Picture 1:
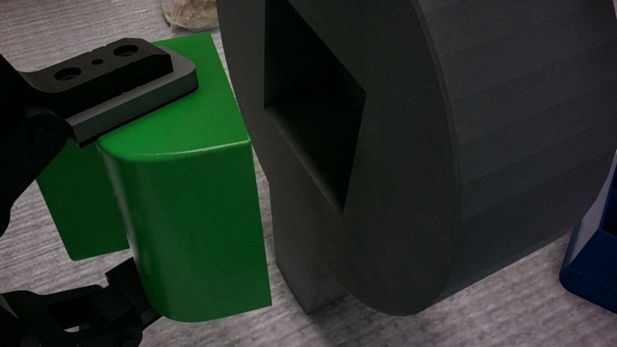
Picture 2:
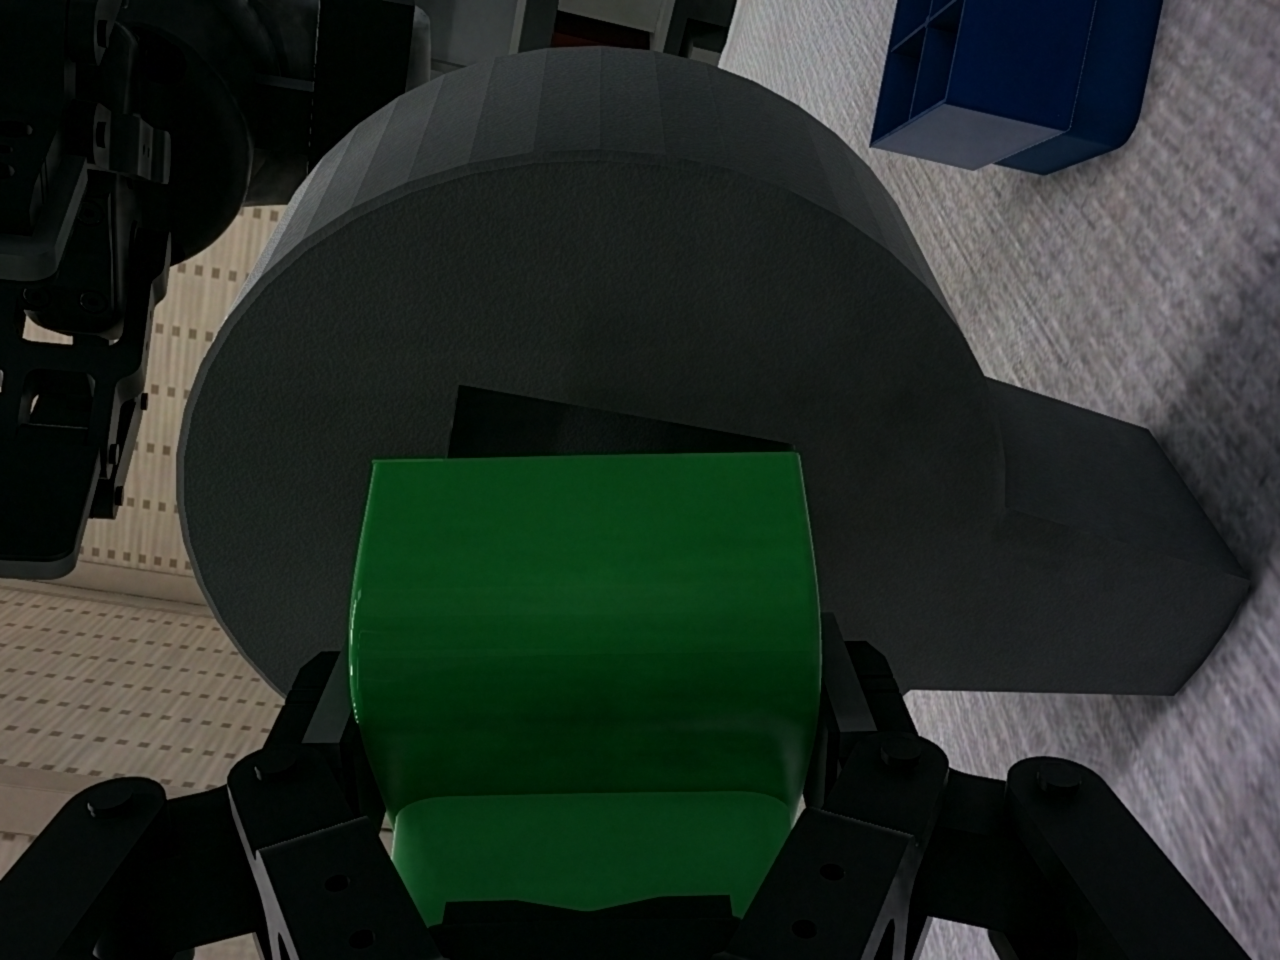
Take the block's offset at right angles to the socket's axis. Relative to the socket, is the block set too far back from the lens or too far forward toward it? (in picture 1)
Too far forward toward the lens, 16 mm.
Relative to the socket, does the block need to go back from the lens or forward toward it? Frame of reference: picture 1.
Back from the lens, 16 mm.
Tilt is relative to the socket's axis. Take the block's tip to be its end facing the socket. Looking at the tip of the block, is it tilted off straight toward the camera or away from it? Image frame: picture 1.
Toward
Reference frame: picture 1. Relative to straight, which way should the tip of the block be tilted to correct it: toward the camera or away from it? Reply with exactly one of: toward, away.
away
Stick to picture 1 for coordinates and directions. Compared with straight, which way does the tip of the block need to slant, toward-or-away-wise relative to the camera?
Away from the camera
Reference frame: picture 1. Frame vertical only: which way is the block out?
Toward the bottom
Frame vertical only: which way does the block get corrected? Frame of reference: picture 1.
Toward the top
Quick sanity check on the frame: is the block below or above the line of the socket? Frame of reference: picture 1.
Below
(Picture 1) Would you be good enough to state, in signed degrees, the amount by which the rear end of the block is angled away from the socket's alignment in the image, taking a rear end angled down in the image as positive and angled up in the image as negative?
-8°
